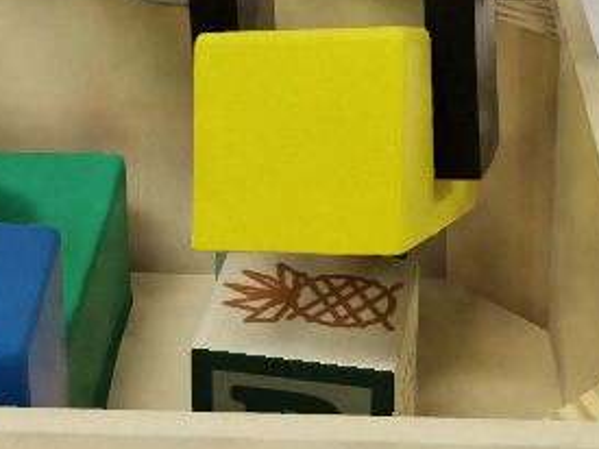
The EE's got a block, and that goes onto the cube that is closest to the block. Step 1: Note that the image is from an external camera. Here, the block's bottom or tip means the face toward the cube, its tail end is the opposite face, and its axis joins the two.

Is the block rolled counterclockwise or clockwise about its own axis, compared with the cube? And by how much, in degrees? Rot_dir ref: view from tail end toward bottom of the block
Clockwise, 3 degrees
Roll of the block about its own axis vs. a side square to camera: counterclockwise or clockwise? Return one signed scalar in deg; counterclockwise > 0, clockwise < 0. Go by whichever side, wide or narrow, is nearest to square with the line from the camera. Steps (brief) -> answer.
Across its bottom, its midline runs from (249,226) to (445,230)
Square to the camera, that would run from (246,229) to (446,227)
So it's rolled about 13° clockwise
Final answer: -13
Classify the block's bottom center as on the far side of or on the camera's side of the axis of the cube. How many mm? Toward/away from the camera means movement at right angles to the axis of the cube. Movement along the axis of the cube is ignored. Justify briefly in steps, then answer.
Bottom at (345,228), cube at (308,300)
Gap along the axis ≈ 14.3 mm
Pushed straight on, it lands at (345,311)
Its miss has a component of 10.8 px towards the camera
Scale that way ≈ 3.72 px/mm
Offset = 10.8 / 3.72 = 2.9 mm
Final answer: Camera's side, 2.9 mm
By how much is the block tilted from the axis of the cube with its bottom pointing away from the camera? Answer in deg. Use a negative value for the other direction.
-24
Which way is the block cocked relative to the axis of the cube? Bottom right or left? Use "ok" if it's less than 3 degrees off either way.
ok
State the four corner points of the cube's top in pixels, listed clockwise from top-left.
(231,238), (424,257), (396,371), (184,346)
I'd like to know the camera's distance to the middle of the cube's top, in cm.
27.0 cm
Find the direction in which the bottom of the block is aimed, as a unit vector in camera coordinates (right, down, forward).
[0.02, 1.00, -0.01]
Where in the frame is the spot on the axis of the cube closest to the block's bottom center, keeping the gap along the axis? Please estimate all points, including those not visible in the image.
(308,217)
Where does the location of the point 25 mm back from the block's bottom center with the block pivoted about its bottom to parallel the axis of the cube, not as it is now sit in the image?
(346,73)
